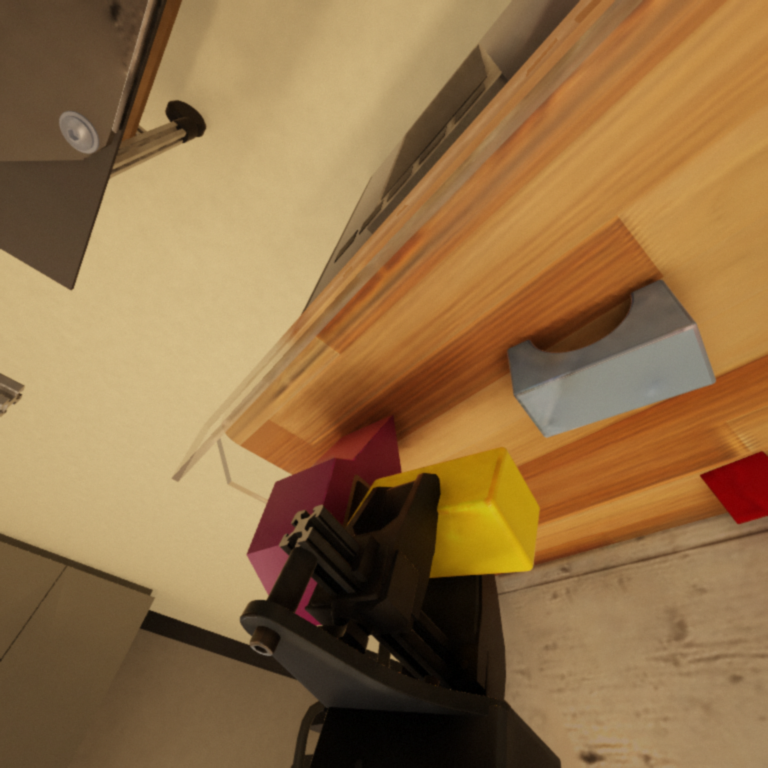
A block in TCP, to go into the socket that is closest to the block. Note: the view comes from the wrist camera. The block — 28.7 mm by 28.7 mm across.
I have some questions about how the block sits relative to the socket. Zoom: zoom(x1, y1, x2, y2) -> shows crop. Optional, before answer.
zoom(280, 430, 540, 690)
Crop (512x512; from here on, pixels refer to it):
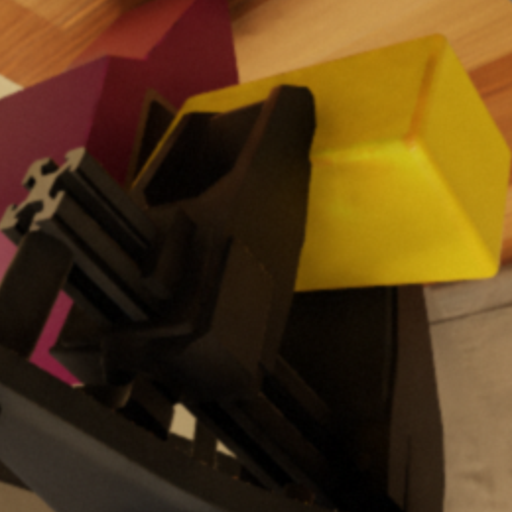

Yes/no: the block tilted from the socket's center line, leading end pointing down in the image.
No

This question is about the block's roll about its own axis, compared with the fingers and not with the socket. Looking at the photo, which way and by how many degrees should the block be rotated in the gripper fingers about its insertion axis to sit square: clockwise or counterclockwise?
counterclockwise, 8°

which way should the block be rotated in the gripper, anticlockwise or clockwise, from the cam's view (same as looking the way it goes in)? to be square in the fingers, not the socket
anticlockwise

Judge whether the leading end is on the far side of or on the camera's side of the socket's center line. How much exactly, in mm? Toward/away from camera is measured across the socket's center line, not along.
0.1 mm to the far side

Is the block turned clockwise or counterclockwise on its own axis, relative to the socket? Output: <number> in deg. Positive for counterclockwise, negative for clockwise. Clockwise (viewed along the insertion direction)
-18

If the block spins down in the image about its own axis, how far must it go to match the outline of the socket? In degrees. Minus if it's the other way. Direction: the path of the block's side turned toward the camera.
18

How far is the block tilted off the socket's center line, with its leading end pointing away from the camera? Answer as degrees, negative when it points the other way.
3

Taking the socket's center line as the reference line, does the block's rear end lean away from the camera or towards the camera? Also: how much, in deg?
3° towards

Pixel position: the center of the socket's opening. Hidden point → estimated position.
(185, 196)

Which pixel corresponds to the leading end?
(193, 193)

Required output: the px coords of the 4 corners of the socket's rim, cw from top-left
(151, 96), (236, 166), (219, 302), (120, 234)

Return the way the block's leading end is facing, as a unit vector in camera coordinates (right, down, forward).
[-0.76, 0.33, 0.56]

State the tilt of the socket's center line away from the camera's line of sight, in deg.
52

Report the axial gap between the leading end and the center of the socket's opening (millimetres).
2.3

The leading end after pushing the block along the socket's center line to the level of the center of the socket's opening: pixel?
(185, 195)
